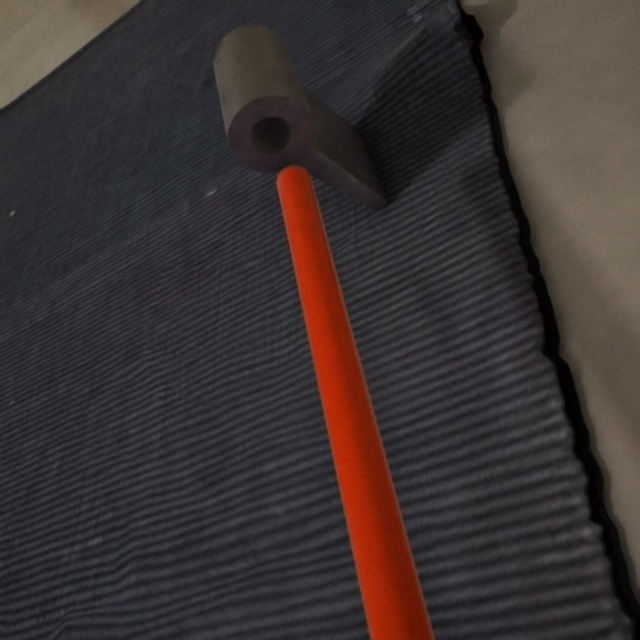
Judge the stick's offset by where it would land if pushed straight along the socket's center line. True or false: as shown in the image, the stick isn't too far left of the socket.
True
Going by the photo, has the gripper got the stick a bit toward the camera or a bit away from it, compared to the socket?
A bit away from the camera, 4.5 mm.
